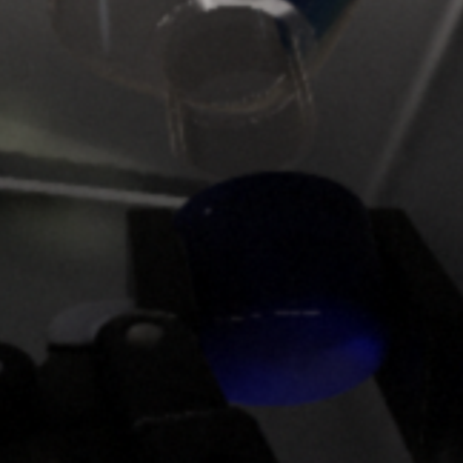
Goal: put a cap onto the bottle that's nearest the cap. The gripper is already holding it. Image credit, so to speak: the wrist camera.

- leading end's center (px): [267, 232]
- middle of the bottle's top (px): [242, 131]
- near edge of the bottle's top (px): [231, 72]
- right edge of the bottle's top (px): [317, 117]
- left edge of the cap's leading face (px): [167, 246]
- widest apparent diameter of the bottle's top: 149 px
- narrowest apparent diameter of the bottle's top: 114 px
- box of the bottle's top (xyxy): [168, 70, 317, 186]
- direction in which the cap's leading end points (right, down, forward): [-0.02, -0.72, 0.70]
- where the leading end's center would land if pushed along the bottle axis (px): [249, 139]

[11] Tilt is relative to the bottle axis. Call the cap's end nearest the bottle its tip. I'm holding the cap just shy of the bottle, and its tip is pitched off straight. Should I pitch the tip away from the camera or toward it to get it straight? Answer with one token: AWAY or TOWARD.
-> AWAY

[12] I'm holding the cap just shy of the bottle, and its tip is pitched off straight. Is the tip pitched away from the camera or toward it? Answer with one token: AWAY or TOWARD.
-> TOWARD

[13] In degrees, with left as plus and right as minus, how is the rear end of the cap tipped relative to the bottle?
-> +2.5°

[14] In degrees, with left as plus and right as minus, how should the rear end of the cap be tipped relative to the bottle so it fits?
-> -2.5°

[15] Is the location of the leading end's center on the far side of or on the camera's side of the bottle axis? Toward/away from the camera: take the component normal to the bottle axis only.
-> far side

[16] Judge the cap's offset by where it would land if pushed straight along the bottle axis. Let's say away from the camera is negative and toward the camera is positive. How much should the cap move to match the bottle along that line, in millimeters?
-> +2 mm
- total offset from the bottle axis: 2 mm
